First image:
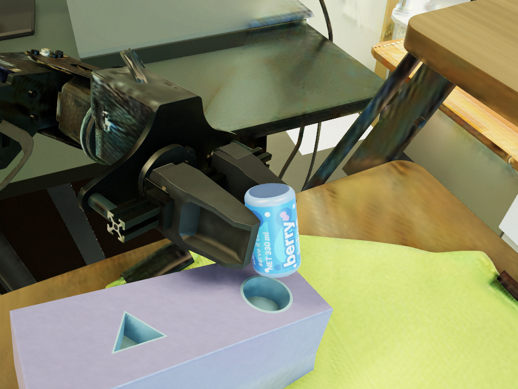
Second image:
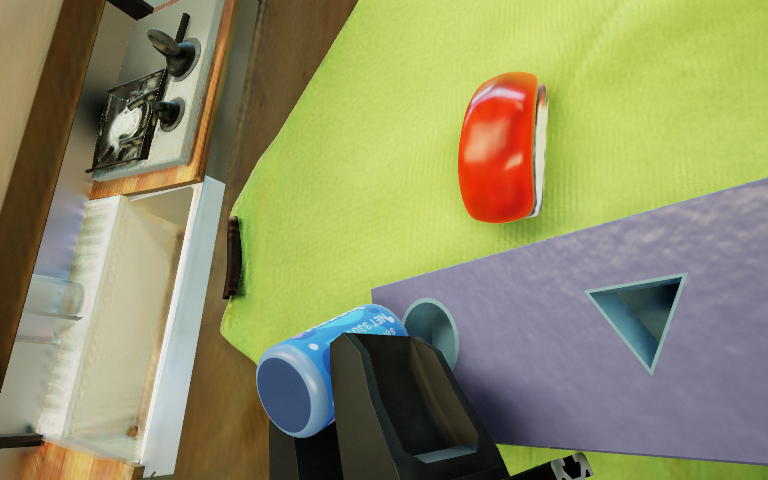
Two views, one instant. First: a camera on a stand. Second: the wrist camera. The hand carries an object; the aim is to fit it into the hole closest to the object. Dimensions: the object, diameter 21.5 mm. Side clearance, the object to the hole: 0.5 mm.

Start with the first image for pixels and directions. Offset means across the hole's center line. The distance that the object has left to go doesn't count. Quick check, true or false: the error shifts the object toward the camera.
True

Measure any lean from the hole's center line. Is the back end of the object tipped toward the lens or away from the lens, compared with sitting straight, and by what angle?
Away from the lens, 5.1°

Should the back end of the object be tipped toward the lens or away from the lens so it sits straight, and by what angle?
Toward the lens, 5.1°

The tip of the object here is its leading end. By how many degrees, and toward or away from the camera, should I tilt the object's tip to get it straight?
5.1 degrees, away from the camera.

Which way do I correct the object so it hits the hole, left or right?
left

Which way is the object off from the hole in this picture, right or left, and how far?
Right, 1 mm

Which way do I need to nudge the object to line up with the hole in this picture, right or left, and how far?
Left, 1 mm

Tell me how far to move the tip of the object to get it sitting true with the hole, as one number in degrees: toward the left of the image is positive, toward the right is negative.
19.8°
